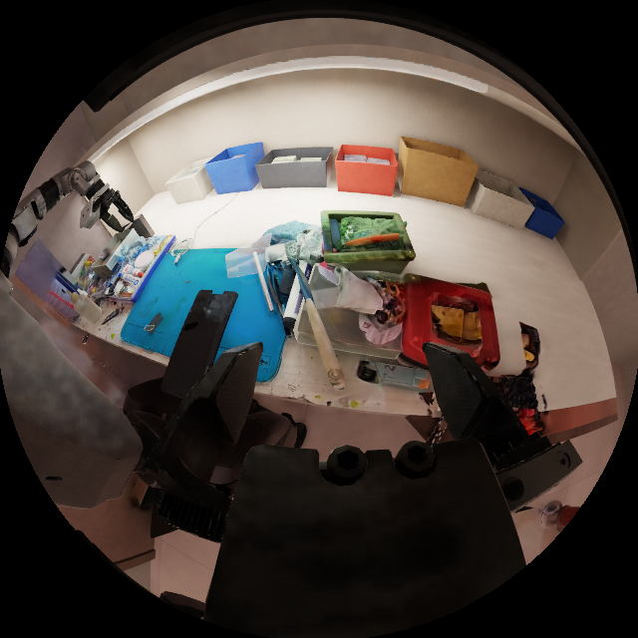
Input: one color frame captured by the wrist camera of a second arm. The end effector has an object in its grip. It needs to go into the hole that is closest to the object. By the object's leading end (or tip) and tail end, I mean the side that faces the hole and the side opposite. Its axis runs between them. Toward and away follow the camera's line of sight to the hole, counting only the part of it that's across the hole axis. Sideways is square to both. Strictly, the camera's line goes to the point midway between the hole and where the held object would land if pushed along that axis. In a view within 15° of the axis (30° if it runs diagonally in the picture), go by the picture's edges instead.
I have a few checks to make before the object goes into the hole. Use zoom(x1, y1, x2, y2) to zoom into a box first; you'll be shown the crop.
zoom(100, 170, 200, 270)
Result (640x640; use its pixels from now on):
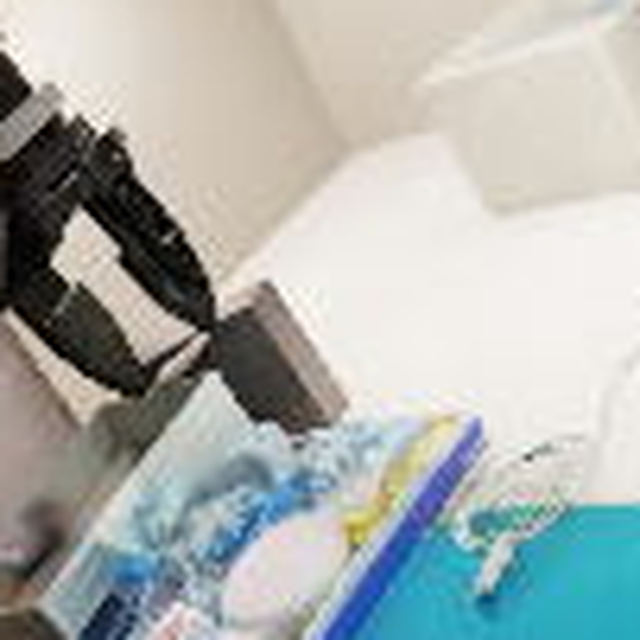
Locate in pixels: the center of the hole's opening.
(174, 370)
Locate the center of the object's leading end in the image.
(187, 348)
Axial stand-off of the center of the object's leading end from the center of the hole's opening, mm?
Unclear at this size: about 0 to 33 mm. A closer look would settle it.
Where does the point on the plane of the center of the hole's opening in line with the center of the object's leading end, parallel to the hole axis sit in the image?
(190, 343)
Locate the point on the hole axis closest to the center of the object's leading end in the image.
(170, 375)
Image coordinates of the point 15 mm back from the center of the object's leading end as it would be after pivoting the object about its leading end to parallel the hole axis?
(170, 372)
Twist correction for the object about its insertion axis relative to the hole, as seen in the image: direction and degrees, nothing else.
clockwise 8°
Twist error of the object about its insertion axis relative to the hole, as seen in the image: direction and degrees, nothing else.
counterclockwise 8°
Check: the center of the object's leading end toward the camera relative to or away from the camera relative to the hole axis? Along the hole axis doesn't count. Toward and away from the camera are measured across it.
Toward
